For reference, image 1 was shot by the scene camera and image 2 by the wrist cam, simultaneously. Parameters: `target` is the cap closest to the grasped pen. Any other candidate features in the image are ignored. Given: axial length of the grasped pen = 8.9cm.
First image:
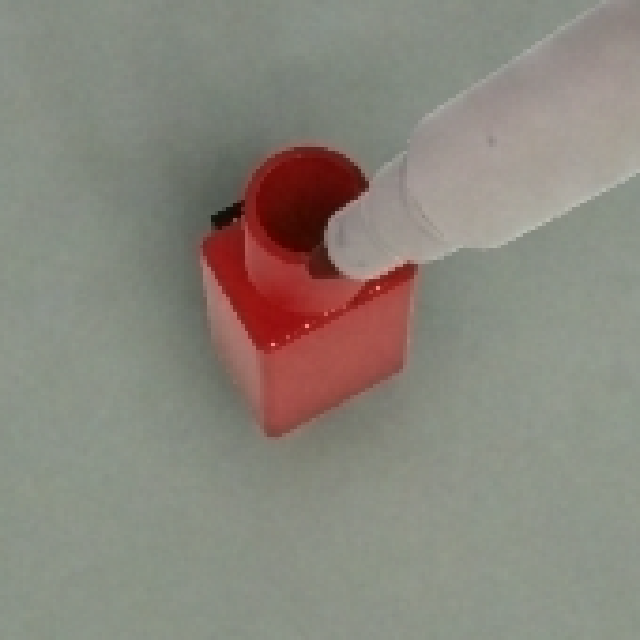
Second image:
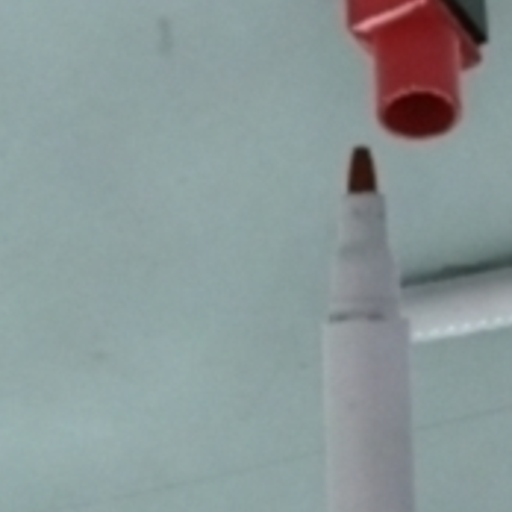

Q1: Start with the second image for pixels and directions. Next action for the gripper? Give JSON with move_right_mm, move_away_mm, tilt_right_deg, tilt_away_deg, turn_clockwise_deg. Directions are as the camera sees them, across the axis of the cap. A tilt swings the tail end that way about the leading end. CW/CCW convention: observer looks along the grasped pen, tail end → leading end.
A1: {"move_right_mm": 6.2, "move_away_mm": -0.4, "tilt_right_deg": 1, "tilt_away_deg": -30, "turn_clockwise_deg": 0}
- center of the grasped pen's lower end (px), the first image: (315, 268)
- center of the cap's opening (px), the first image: (308, 204)
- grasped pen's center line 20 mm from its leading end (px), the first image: (484, 168)
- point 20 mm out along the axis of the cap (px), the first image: (308, 81)
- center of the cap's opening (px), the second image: (419, 114)
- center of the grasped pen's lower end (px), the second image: (361, 145)
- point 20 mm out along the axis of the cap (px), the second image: (428, 271)
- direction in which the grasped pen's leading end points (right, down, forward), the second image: [-0.03, -1.00, -0.08]
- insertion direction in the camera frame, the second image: [-0.05, -0.90, 0.43]
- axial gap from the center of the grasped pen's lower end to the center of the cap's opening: 3.6 mm
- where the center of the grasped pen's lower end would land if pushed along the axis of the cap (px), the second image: (360, 119)
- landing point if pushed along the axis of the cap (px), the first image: (315, 287)
